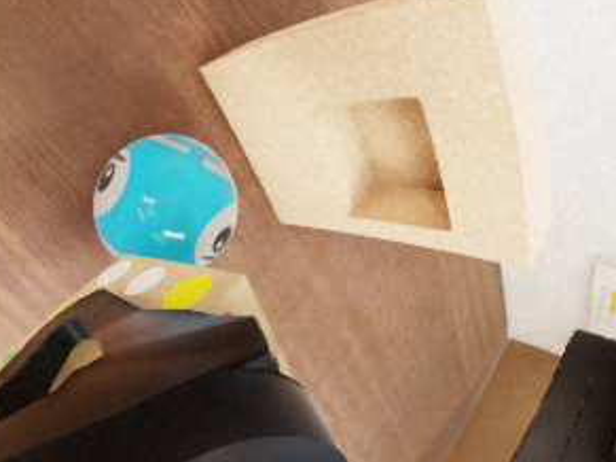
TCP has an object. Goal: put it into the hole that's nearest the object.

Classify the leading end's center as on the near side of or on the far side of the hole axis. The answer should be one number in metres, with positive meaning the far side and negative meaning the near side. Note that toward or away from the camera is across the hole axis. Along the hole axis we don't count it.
-0.011
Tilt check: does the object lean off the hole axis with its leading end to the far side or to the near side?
Far side
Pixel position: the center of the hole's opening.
[377, 166]
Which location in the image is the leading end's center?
[220, 340]
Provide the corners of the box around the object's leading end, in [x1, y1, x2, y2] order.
[126, 251, 324, 436]
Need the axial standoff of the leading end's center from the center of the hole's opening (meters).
0.099
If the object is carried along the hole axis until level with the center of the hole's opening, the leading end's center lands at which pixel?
[399, 161]
